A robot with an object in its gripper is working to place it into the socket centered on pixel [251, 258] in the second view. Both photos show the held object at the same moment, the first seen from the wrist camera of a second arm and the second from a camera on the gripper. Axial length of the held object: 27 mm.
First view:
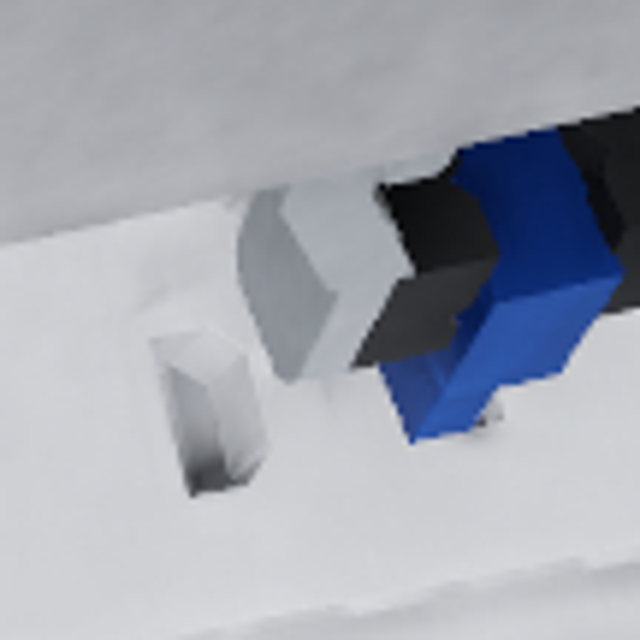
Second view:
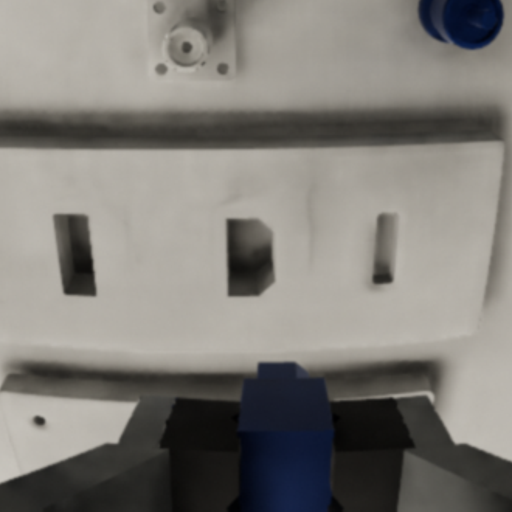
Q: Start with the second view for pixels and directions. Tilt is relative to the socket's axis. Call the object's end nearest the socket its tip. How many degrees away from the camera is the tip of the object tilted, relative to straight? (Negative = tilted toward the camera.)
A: 14°
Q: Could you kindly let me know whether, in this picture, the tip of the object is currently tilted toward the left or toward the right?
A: The tip is tilted toward the right.
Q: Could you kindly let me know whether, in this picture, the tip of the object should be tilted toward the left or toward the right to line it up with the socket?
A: The tip should be tilted toward the left.
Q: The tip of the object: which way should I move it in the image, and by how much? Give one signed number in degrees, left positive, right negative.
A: 3°
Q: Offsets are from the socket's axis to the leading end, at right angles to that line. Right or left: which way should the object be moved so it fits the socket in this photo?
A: left
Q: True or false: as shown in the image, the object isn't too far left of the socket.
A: True
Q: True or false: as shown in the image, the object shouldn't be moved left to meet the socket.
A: False
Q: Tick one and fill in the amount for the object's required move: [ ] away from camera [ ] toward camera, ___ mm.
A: Toward camera, 10 mm
